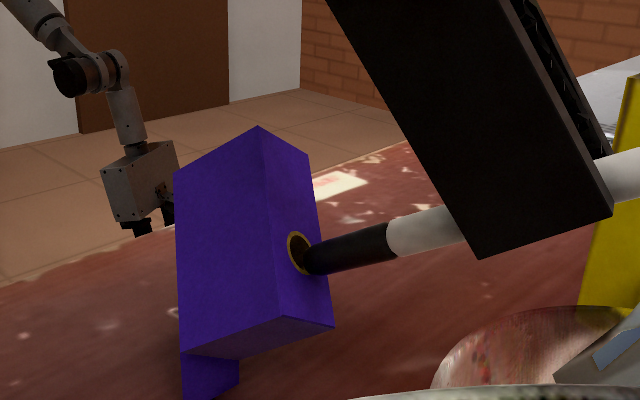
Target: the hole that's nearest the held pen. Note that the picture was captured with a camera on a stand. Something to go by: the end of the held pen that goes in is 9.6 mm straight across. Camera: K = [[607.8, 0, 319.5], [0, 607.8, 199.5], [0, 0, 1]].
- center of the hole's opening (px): (301, 252)
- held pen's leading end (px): (308, 262)
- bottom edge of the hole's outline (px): (308, 270)
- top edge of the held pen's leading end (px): (304, 248)
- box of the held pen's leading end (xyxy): [299, 248, 317, 276]
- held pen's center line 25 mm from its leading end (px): (383, 242)
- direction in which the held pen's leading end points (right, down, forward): [-0.78, 0.27, 0.56]
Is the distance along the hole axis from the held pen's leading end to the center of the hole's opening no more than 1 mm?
yes
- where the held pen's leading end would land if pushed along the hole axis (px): (306, 263)
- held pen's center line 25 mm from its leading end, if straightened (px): (385, 231)
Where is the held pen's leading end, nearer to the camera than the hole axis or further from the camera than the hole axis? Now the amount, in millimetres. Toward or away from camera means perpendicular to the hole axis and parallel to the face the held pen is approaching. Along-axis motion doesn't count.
0.6 mm further
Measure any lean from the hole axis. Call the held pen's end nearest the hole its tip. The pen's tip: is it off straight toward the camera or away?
Away, by 6.1°.
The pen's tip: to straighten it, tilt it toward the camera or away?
Toward, by 6.1°.
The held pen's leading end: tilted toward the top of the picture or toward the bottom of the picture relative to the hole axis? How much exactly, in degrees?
5.2° up
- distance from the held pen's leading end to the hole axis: 3.4 mm
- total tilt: 8.0°
